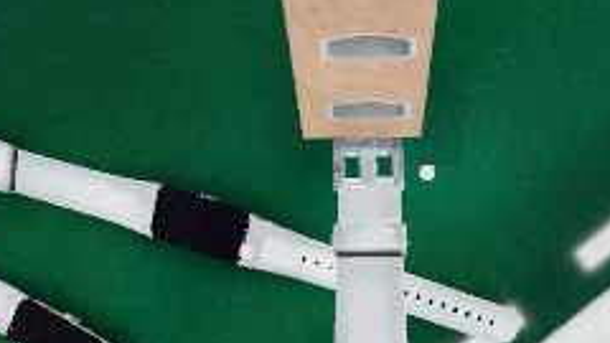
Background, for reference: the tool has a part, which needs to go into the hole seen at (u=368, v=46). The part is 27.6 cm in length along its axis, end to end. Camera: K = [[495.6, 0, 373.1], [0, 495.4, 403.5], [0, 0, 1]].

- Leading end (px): x=367, y=138
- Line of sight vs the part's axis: 44°
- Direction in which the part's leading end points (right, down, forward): [0.00, -0.95, 0.31]
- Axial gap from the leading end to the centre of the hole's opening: 19 mm
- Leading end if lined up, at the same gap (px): x=370, y=97
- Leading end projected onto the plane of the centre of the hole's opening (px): x=366, y=90
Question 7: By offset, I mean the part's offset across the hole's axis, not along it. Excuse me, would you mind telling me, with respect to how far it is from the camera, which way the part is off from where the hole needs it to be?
Too far from the camera
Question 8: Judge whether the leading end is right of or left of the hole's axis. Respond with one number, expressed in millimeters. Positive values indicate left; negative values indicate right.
+1
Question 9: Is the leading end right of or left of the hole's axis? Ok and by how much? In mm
1 mm left
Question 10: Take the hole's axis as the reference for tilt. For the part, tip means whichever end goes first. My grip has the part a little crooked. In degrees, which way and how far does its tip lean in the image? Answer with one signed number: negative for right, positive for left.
-2°
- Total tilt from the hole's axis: 2°
